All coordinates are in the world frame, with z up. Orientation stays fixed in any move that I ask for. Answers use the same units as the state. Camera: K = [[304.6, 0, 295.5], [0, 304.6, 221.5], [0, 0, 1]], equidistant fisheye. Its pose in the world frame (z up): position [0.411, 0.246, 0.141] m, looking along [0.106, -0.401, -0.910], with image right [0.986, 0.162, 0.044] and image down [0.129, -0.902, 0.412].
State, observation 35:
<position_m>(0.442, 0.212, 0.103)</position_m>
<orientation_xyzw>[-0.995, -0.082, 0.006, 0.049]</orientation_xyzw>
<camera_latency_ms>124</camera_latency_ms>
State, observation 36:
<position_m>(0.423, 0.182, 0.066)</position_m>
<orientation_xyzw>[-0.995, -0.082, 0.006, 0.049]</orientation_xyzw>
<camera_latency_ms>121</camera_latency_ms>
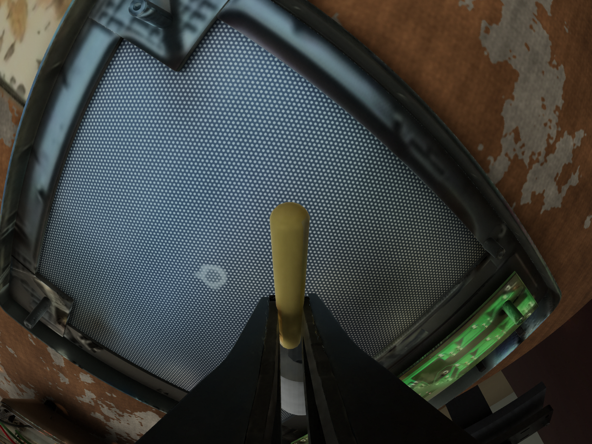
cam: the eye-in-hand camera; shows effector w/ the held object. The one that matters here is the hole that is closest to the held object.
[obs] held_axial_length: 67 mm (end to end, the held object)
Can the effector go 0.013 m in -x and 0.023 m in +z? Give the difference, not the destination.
(-0.013, 0.000, 0.023)
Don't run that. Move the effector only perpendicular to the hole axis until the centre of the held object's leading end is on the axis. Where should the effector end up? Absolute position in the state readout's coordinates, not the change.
(0.428, 0.183, 0.066)
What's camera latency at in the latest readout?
121 ms
